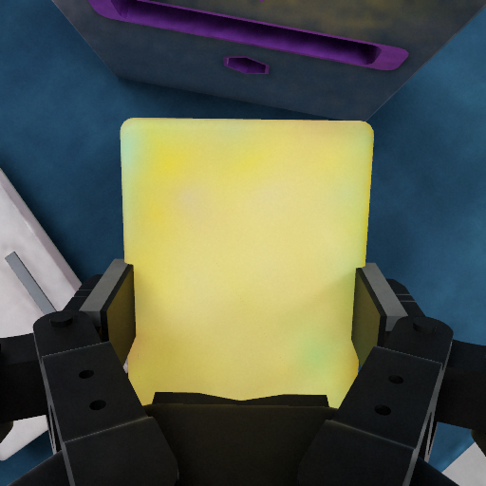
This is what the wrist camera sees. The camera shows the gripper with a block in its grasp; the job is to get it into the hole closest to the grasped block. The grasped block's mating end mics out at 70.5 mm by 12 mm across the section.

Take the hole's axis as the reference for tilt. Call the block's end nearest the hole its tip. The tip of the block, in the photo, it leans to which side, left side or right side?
left

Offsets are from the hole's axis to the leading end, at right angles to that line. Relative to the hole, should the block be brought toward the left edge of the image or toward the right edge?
It should be brought toward the left edge.

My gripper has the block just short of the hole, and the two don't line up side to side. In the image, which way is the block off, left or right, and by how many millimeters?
Right, 5 mm

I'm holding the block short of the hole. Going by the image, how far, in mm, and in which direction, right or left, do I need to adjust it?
5 mm, left

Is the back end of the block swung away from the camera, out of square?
Yes

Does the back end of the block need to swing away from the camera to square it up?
No

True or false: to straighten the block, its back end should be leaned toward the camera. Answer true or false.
true

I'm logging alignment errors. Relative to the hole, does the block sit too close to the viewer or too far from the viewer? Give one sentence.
It sits too far from the viewer.

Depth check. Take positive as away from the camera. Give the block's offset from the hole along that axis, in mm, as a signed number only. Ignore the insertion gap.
+4

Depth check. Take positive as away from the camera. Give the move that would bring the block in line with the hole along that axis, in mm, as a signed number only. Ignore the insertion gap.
-4
